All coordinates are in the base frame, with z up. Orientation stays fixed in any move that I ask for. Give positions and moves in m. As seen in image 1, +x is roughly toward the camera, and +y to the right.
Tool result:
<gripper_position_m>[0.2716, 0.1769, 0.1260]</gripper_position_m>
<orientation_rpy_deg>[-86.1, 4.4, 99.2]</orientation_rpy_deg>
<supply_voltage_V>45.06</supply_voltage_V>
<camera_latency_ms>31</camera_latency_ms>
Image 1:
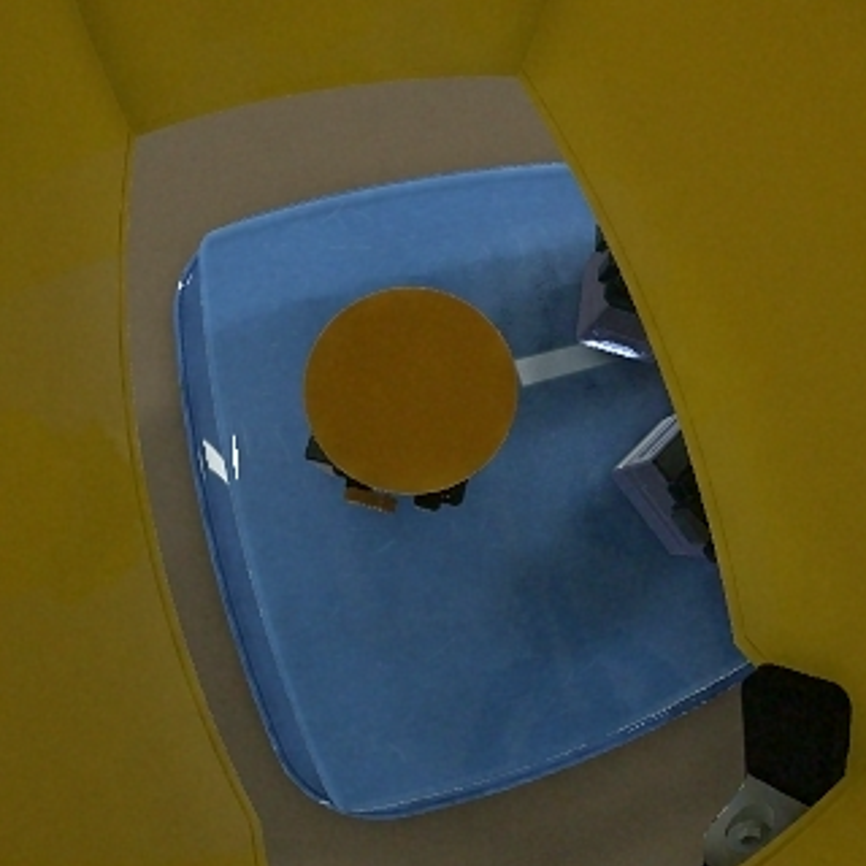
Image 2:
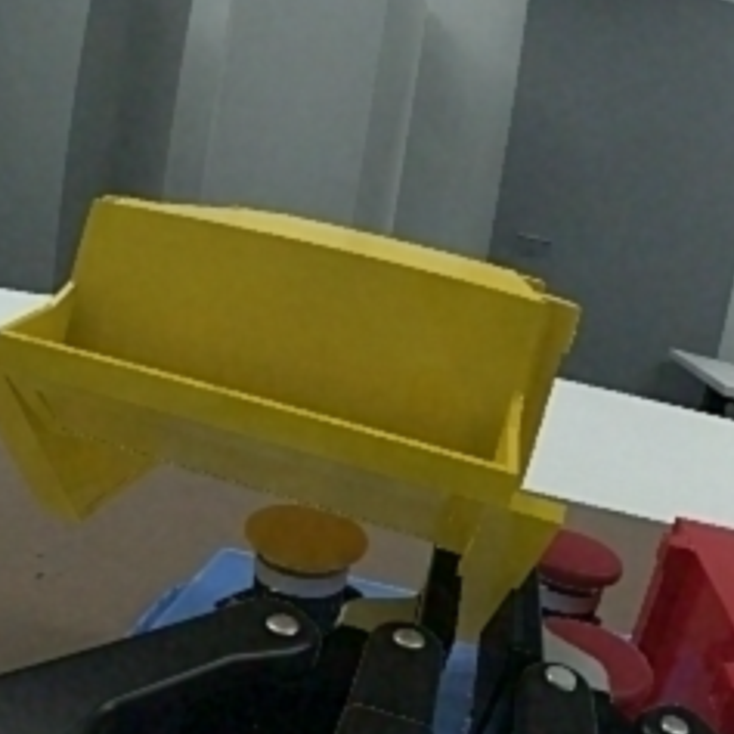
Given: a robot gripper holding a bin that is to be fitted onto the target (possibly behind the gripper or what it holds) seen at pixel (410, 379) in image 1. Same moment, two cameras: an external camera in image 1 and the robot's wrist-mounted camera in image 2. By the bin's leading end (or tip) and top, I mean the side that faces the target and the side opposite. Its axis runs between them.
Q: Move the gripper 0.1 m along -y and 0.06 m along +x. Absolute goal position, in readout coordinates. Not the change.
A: [0.3316, 0.0769, 0.1260]
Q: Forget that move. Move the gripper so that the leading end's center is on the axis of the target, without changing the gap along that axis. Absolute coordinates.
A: [0.2774, 0.1789, 0.1260]
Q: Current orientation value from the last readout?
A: [-86.1, 4.4, 99.2]
